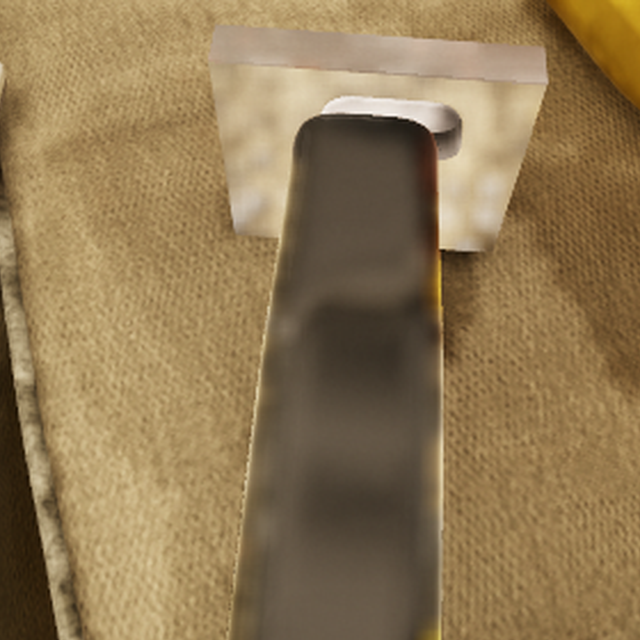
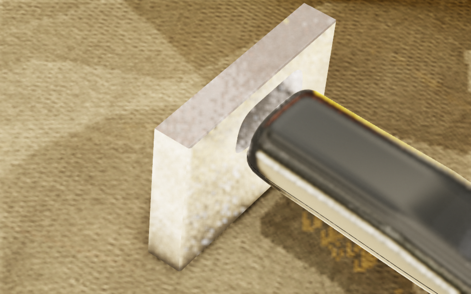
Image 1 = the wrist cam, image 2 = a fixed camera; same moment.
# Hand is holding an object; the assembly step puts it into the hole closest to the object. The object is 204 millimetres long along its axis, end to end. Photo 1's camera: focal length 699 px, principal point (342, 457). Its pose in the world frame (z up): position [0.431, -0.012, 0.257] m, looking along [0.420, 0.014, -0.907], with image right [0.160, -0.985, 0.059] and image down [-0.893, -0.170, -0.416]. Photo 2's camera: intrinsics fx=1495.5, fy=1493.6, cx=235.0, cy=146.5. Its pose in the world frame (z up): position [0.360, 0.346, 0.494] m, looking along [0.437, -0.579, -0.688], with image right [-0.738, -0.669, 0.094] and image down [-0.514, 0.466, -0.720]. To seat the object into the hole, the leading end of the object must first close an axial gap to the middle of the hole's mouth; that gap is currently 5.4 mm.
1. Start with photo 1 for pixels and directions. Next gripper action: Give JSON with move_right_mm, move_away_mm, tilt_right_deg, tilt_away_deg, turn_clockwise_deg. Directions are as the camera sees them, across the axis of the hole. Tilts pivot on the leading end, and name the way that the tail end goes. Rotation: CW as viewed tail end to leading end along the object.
{"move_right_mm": 7.0, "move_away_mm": 3.2, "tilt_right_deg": 0, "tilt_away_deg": -4, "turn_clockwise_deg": 0}
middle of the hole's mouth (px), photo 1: (390, 131)
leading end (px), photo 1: (366, 134)
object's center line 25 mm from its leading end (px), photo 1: (362, 202)
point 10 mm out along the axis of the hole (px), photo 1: (389, 155)
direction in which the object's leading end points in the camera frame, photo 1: [0.06, -0.93, 0.35]
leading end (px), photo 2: (271, 120)
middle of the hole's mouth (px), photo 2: (270, 110)
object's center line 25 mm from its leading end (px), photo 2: (324, 154)
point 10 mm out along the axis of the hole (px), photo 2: (291, 122)
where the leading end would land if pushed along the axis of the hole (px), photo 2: (260, 114)
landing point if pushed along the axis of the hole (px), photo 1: (367, 121)
